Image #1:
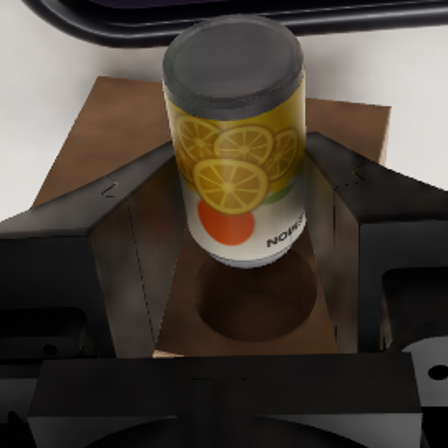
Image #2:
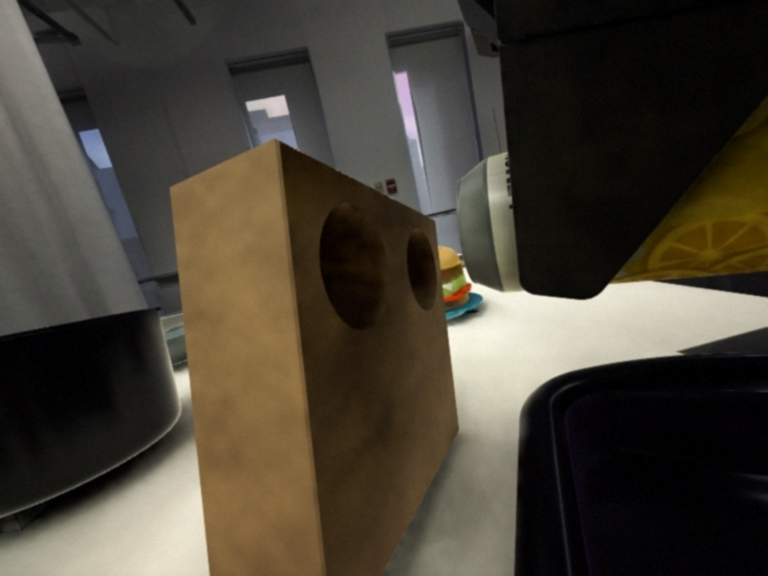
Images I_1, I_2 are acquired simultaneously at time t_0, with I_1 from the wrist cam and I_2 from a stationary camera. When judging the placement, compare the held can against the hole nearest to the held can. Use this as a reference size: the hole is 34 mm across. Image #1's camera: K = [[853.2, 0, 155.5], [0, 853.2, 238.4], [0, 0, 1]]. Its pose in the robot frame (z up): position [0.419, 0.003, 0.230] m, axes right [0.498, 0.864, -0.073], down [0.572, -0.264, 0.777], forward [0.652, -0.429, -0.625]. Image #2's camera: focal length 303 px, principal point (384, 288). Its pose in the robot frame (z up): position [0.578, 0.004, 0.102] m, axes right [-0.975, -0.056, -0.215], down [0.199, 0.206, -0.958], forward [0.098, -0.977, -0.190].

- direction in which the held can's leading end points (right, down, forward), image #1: [0.15, 0.63, 0.76]
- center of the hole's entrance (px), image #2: (360, 267)
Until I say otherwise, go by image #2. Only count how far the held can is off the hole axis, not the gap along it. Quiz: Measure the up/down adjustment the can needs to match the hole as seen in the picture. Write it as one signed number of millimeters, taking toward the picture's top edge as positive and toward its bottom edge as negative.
-3.8 mm
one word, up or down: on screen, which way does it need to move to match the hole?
down
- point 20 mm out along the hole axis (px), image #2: (430, 255)
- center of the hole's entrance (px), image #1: (254, 288)
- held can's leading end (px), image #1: (248, 230)
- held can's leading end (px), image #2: (468, 232)
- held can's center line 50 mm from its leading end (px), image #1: (231, 68)
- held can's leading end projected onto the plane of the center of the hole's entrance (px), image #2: (357, 253)
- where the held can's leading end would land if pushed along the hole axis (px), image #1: (253, 300)
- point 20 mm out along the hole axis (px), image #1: (250, 242)
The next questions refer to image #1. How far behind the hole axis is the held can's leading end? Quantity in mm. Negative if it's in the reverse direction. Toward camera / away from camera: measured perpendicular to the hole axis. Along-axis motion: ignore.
-3.8
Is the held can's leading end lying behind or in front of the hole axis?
in front
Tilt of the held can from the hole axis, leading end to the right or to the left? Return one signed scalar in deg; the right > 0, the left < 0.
1
